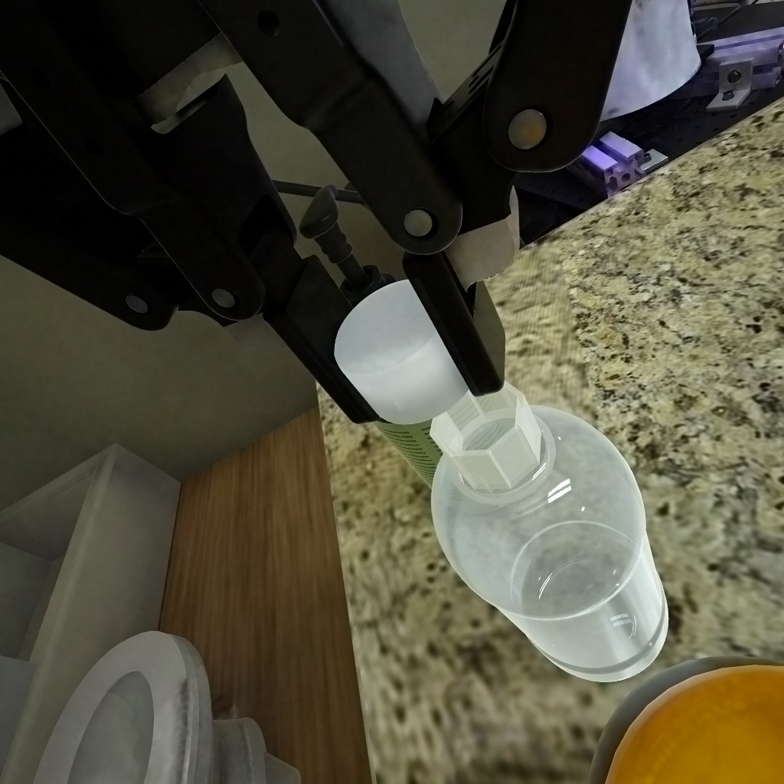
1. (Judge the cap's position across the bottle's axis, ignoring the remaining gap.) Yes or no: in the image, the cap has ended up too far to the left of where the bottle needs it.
Yes
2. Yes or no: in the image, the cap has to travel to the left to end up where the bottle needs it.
No
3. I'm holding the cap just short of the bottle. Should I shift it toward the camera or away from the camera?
I should shift it toward the camera.
